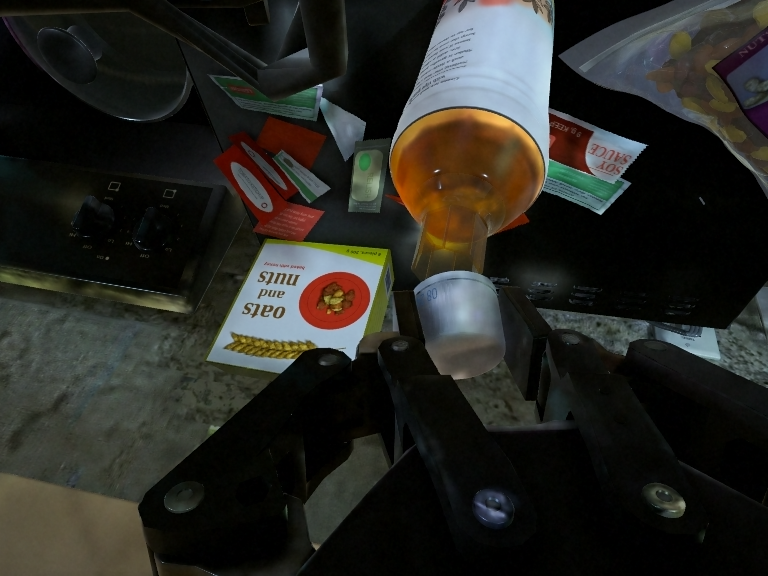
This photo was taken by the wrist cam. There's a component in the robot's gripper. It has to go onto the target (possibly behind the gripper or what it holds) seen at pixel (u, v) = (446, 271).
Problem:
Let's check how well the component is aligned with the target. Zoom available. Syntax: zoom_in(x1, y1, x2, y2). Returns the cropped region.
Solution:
zoom_in(380, 210, 540, 370)
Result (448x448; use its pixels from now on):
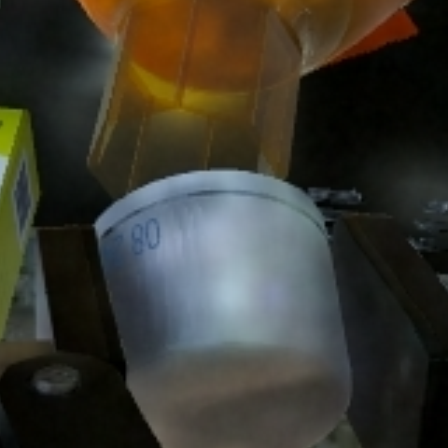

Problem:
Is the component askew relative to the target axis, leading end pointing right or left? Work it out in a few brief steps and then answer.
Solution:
Leading end at x=203, y=250
20 mm back along its center line: x=221, y=383
If it were straight, that would be at x=184, y=384
The difference has a component of 37.0 px right
At about 8.61 px/mm, that's 37.0 / 8.61 = 4.3 mm
Its rear end leans asin(4.3 / 20) = 12° that way, so its leading end points left
Final answer: Left

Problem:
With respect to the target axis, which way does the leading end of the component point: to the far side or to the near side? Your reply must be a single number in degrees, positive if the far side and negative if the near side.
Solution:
+2

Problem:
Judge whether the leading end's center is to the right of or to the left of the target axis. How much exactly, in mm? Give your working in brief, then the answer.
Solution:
Leading end at x=203, y=250, target at x=184, y=171
Gap along the axis ≈ 7.9 mm
Pushed straight on, it lands at x=210, y=202
Its miss has a component of 30.3 px right
Scale that way ≈ 7.84 px/mm
Offset = 30.3 / 7.84 = 3.9 mm
Final answer: Right, 3.9 mm

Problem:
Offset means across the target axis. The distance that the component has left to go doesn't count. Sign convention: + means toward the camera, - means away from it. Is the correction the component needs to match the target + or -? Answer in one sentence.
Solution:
The correction is +.

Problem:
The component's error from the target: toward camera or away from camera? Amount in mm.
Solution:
Away from camera, 5.4 mm.
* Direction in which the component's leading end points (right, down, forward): [-0.02, -0.77, 0.64]
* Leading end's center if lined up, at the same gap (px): x=176, y=219
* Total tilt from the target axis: 13°
